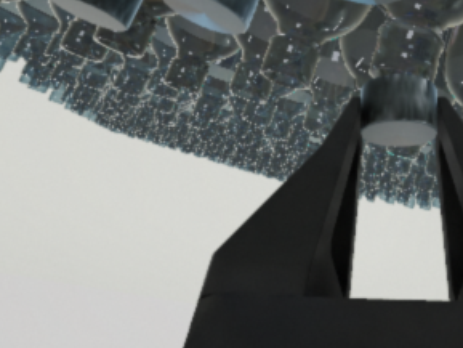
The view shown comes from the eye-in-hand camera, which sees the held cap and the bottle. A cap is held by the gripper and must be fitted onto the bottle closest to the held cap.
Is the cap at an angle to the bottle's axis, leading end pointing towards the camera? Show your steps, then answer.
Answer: If it were straight, the cap would be seen about 71° from end-on
It's seen about 64° from end-on
Its back end leans 71 - 64 = 7° towards the camera, so its leading end points away from the camera
So: No
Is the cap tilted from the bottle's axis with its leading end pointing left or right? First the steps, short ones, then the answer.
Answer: Leading end at (398, 91)
10 mm back along its center line: (398, 116)
If it were straight, that would be at (391, 117)
The difference has a component of 6.6 px right
At about 2.76 px/mm, that's 6.6 / 2.76 = 2.4 mm
Its back end leans asin(2.4 / 10) = 14° that way, so its leading end points left
So: Left
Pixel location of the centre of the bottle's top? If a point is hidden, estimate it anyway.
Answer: (400, 80)
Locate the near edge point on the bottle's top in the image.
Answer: (403, 68)
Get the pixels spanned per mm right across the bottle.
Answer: 2.7
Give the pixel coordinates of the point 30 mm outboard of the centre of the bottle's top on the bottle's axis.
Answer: (379, 157)
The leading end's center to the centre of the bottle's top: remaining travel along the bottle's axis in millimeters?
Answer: 4.6 mm
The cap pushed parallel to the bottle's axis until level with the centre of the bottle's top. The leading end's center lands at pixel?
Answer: (401, 80)
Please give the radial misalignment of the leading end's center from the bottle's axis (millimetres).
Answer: 0.5
